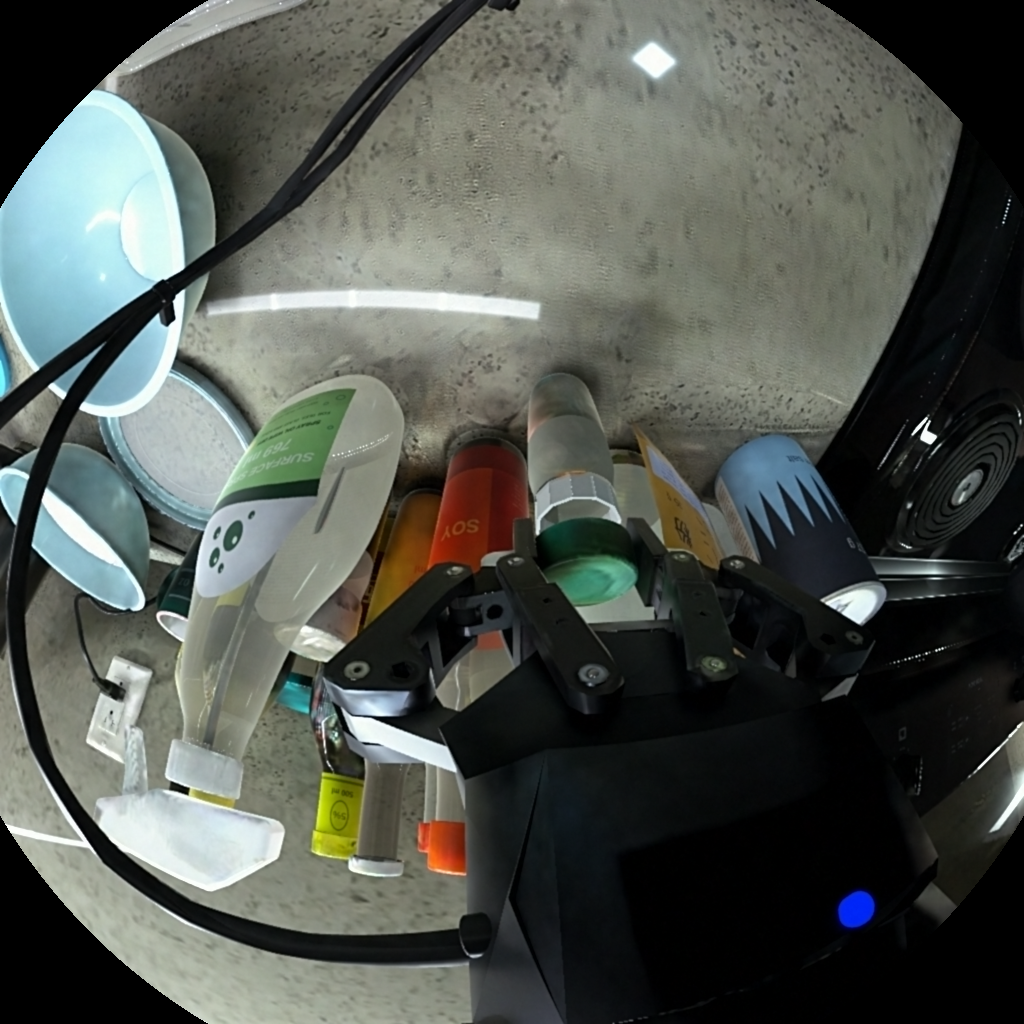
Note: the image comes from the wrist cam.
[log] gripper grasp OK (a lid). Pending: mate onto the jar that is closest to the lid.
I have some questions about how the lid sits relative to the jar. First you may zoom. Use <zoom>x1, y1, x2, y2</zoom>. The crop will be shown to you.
<zoom>500, 450, 670, 620</zoom>
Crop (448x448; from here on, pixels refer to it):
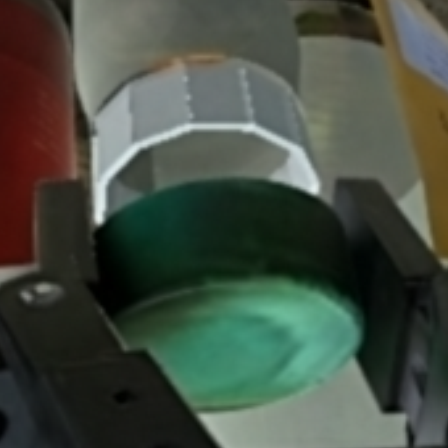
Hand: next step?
Swing the lid's back end 4 degrees to the near side, pivoting on its leading end. Then guide it straight on.
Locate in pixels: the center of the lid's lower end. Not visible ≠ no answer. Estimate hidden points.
(212, 256)
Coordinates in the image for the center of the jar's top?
(206, 202)
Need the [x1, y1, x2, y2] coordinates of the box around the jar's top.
[94, 122, 317, 270]
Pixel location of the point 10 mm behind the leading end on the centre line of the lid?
(219, 312)
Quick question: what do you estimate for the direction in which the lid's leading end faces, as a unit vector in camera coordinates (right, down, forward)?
[-0.01, -0.77, 0.63]
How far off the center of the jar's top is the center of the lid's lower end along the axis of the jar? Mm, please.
11.6 mm
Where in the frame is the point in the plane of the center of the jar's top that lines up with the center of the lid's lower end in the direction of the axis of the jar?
(205, 200)
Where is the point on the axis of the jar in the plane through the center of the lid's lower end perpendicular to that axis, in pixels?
(214, 258)
